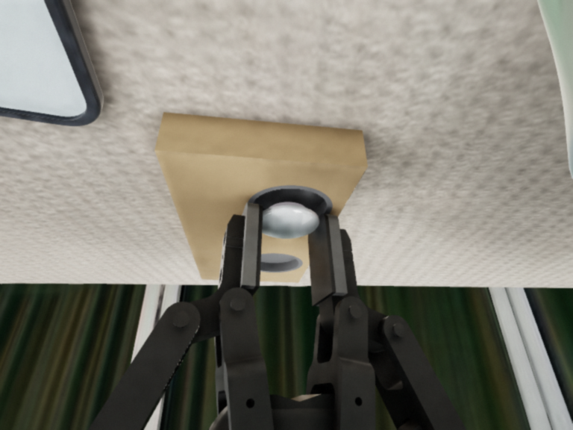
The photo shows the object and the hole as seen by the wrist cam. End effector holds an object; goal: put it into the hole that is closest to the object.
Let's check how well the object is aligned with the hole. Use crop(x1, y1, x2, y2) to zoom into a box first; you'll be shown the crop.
crop(210, 150, 360, 300)
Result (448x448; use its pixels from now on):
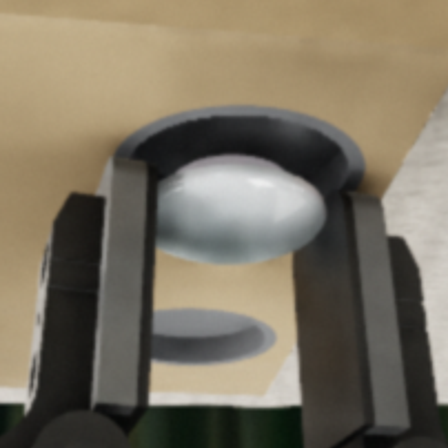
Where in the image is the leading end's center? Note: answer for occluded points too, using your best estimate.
(230, 187)
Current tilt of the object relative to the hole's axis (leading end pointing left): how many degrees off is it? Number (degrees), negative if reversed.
1
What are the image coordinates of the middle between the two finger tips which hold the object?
(231, 241)
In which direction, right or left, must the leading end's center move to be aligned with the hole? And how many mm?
Right, 1.2 mm
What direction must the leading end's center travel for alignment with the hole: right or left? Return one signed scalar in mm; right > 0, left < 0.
1.2
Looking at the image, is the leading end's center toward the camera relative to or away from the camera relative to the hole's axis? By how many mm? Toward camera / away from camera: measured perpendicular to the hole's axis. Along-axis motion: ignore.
Away, 3.2 mm
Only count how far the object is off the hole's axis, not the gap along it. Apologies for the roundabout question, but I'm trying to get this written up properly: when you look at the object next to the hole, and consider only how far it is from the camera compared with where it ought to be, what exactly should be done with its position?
Move it closer to the camera
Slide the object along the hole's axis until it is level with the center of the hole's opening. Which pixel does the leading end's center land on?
(230, 184)
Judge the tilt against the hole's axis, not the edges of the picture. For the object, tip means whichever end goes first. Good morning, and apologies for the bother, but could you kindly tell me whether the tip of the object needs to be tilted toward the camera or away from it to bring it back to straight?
Toward
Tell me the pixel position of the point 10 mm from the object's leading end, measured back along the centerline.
(231, 244)
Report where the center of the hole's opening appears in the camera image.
(237, 174)
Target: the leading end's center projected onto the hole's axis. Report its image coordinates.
(237, 177)
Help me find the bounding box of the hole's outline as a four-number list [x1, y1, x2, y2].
[126, 115, 348, 222]
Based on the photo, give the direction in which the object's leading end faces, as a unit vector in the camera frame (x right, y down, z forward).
[-0.02, -0.87, 0.49]
